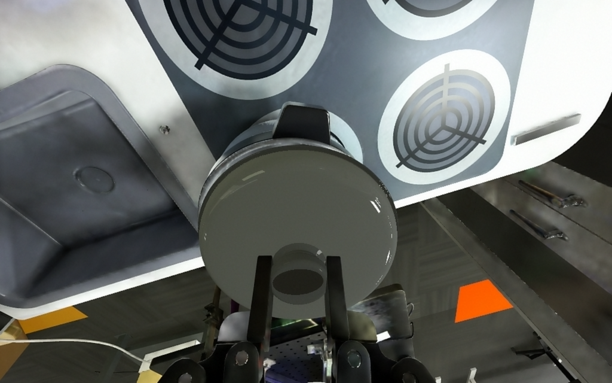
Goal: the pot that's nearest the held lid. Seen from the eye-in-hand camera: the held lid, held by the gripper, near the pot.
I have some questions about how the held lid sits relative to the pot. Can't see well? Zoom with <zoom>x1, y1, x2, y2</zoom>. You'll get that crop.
<zoom>130, 3, 510, 383</zoom>
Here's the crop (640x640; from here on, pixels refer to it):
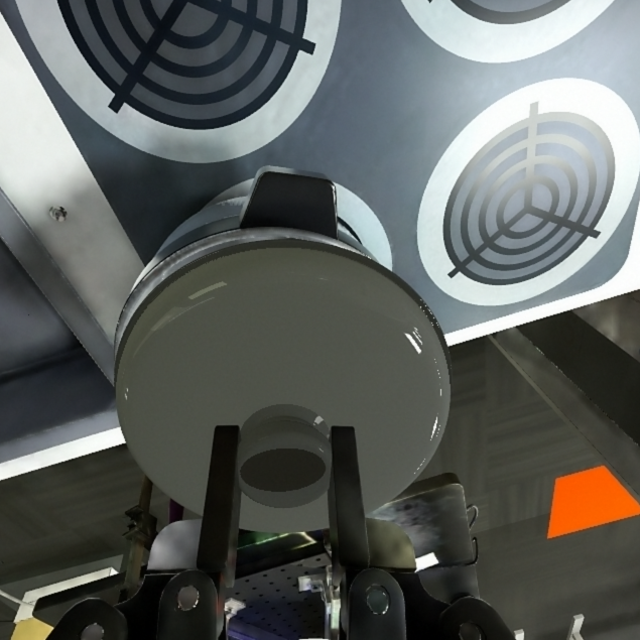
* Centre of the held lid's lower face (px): (285, 399)
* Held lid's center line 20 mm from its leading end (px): (284, 438)
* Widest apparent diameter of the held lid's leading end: 332 px
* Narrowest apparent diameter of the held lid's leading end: 272 px
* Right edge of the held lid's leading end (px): (448, 387)
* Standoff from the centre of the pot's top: 24 mm
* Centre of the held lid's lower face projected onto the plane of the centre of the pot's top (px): (279, 359)

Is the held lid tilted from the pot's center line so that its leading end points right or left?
Right

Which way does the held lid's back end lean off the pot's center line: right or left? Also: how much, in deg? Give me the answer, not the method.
5° left

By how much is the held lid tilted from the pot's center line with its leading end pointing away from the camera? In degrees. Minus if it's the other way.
7

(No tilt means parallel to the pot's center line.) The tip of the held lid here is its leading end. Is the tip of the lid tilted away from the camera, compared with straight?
Yes

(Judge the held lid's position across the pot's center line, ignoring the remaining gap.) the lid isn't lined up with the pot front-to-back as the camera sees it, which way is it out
forward, toward the camera

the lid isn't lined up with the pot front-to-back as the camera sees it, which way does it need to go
back, away from the camera
